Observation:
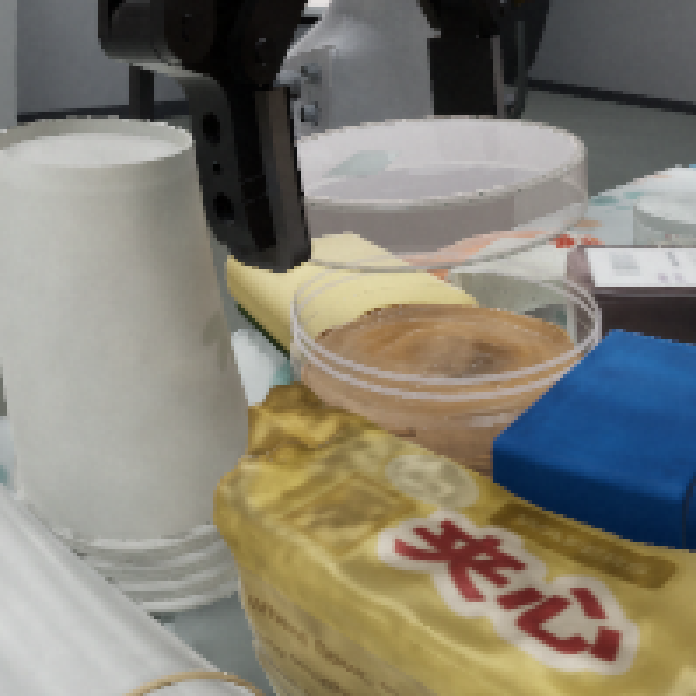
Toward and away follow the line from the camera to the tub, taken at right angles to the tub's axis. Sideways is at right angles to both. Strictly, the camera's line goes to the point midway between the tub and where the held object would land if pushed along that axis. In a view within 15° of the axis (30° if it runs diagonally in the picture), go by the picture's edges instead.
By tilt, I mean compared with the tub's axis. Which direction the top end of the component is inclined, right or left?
It is inclined to the left.
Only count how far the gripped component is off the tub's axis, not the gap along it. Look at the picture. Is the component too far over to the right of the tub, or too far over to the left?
left
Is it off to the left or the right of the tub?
left
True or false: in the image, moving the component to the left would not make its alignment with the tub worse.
False
